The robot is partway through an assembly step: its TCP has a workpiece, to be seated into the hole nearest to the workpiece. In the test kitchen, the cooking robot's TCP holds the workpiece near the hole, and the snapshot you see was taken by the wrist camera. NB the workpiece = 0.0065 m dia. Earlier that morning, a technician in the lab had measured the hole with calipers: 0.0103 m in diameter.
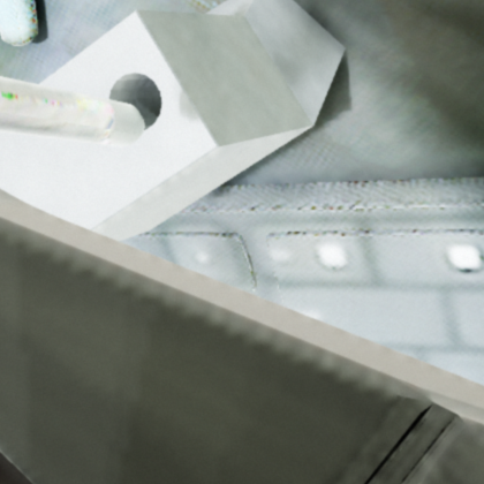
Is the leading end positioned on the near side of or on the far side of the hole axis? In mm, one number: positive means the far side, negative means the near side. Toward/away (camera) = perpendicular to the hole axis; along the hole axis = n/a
-12

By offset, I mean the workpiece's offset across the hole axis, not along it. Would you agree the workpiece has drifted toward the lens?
Yes

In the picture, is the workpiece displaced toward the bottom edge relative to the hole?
Yes

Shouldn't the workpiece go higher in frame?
Yes

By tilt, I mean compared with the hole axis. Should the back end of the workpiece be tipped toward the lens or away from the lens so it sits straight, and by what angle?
Away from the lens, 3°
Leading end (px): [130, 126]
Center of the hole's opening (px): [135, 102]
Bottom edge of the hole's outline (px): [138, 131]
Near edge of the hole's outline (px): [161, 98]
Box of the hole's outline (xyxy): [109, 73, 161, 131]
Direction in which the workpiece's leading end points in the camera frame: [0.46, 0.10, 0.88]
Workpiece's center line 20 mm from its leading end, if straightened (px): [64, 136]
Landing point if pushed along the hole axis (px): [200, 115]
